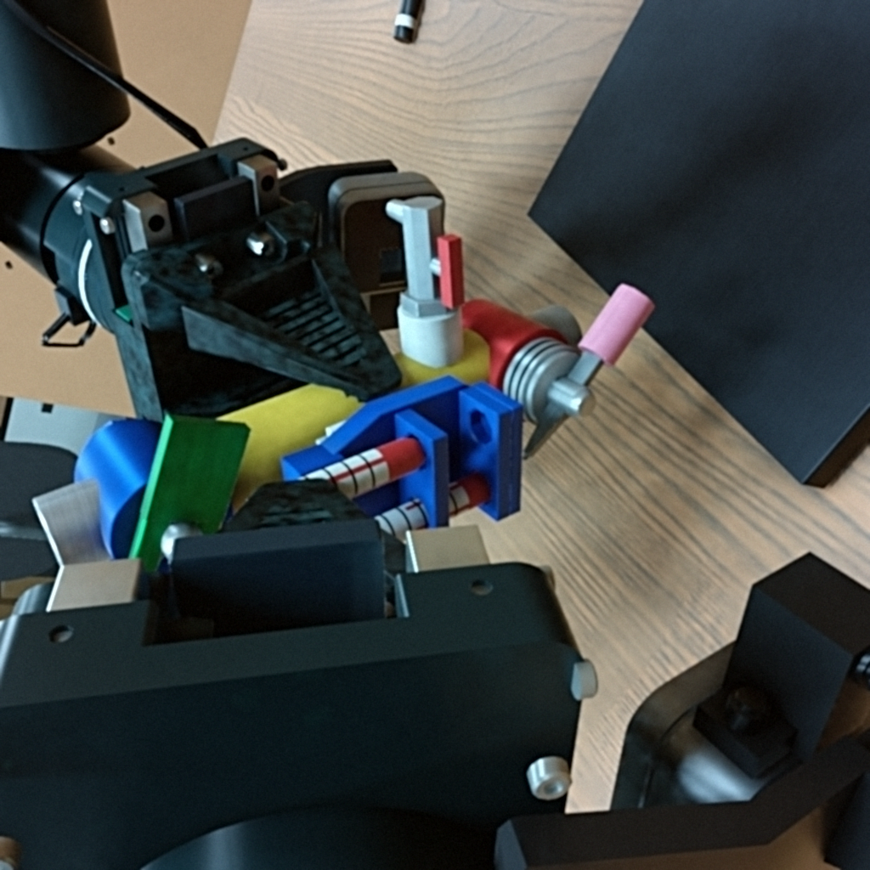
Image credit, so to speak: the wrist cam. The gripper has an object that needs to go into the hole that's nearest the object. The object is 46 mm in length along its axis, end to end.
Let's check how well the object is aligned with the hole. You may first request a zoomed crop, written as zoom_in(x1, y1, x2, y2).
zoom_in(320, 350, 480, 510)
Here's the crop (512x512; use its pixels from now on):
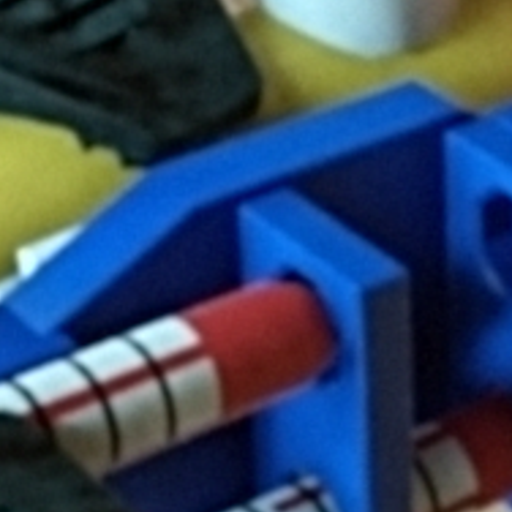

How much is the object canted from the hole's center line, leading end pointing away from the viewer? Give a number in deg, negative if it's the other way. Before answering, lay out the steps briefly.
If it were straight, the object would be seen about 64° from end-on
It's seen about 60° from end-on
Its rear end leans 64 - 60 = 4° toward the viewer, so its leading end points away from the viewer
=> 4

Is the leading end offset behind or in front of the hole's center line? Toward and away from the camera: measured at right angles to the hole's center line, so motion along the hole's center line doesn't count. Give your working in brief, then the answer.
Leading end at (311, 323), hole at (304, 328)
Gap along the axis ≈ 0.7 mm
Pushed straight in, it lands at (319, 320)
Its miss has a component of 16.8 px toward the viewer
Scale that way ≈ 5.53 px/mm
Offset = 16.8 / 5.53 = 3.0 mm
=> in front
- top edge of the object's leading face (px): (293, 278)
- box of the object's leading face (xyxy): [283, 277, 341, 369]
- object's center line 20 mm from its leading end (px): (99, 410)
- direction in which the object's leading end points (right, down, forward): [0.79, -0.32, 0.52]
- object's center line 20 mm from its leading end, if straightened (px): (93, 411)
